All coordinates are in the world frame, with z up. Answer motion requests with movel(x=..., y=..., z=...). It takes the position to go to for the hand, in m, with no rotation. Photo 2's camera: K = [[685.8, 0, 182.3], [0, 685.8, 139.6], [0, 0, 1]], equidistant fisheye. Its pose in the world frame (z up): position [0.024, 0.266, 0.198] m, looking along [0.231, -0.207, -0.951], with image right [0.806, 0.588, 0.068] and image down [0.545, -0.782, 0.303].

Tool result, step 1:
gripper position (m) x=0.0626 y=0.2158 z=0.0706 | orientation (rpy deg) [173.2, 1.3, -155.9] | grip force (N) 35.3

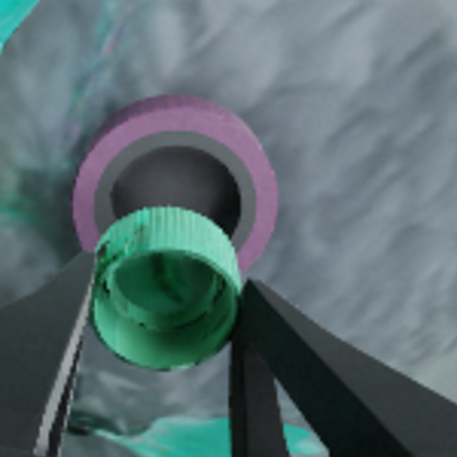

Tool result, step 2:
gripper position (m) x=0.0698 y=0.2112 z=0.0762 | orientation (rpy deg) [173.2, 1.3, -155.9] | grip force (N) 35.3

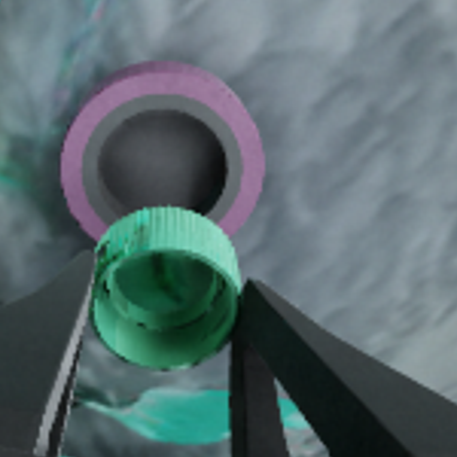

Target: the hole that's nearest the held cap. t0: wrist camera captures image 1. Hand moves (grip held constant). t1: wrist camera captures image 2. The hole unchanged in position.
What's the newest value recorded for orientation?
[173.2, 1.3, -155.9]
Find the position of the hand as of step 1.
x=0.0626 y=0.2158 z=0.0706
